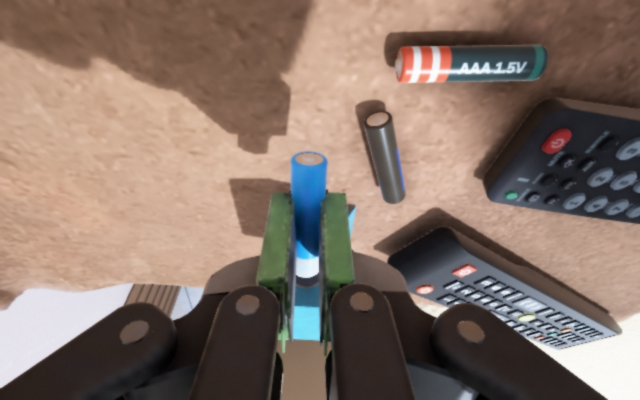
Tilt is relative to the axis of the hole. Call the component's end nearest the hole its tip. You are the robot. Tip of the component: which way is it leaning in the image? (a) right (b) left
b
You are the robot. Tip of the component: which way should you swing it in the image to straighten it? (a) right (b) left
a
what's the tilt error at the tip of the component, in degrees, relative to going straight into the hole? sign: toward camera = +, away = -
+14°
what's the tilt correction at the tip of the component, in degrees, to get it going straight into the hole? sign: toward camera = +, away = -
-14°
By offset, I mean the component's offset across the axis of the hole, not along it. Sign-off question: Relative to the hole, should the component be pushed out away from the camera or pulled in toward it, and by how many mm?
Out away from the camera, 9.1 mm
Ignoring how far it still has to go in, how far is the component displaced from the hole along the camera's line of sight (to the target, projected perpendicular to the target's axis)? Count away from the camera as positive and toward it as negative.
-9.1 mm
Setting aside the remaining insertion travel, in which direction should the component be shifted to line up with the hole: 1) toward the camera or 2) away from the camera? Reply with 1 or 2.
2
